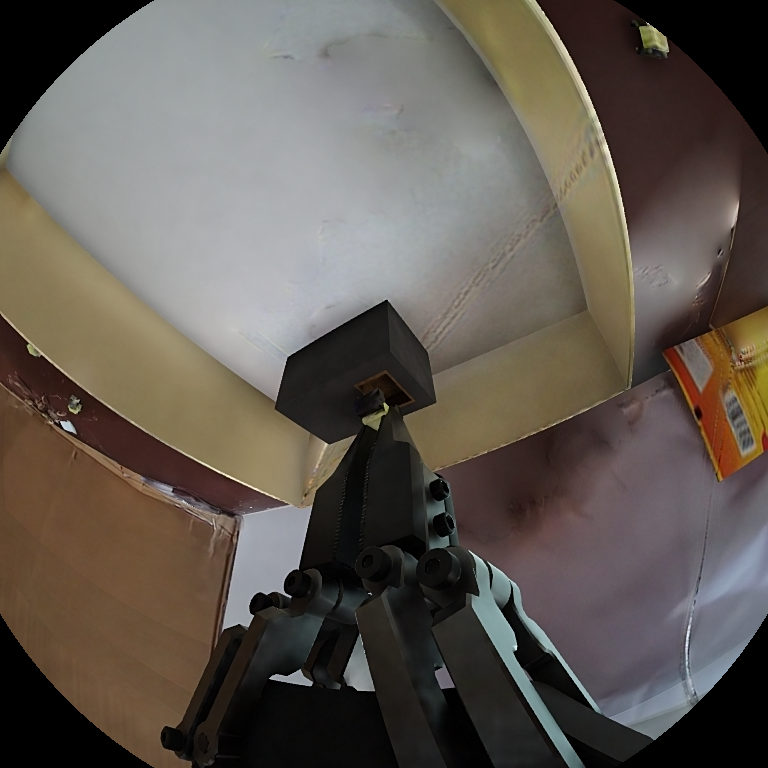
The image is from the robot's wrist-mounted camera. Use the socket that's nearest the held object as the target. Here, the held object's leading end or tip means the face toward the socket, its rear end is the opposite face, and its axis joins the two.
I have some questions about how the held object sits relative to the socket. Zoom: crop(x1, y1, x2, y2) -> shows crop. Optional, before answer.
crop(290, 350, 430, 490)
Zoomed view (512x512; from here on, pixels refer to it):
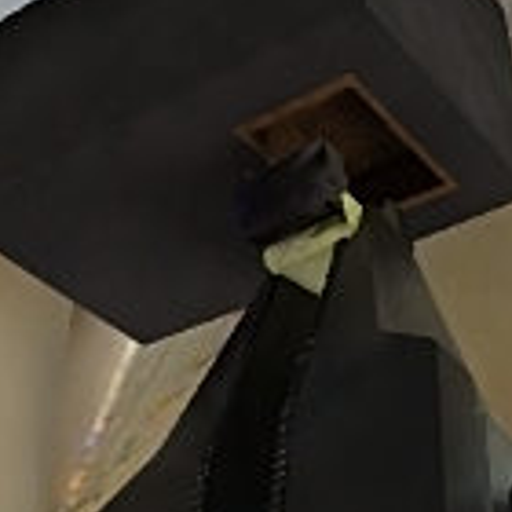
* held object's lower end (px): (320, 186)
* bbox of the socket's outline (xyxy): [249, 86, 445, 223]
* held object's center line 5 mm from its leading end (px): (328, 227)
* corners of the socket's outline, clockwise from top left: (249, 134), (350, 86), (445, 183), (349, 223)
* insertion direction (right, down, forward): [-0.03, -0.75, 0.66]
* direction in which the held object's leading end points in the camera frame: [-0.16, -0.75, 0.64]
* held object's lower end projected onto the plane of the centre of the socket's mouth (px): (320, 176)
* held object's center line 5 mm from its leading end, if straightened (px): (321, 227)
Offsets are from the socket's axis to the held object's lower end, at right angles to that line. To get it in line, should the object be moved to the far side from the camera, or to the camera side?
To the camera side, 2 mm.
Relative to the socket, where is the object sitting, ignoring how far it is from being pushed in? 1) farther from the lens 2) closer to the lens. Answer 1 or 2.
1
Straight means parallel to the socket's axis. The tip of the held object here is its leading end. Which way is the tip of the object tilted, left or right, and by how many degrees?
Left, 8 degrees
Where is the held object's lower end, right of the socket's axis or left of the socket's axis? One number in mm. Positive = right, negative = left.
-3
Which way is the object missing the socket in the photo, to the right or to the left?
It's missing it to the left.
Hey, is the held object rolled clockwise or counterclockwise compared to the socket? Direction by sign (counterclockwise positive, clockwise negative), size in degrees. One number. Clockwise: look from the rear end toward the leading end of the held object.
-3
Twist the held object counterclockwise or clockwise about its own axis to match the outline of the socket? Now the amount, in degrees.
3° counterclockwise
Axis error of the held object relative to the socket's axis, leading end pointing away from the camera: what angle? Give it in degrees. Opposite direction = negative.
-1
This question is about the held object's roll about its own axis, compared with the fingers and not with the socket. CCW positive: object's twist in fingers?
-5°
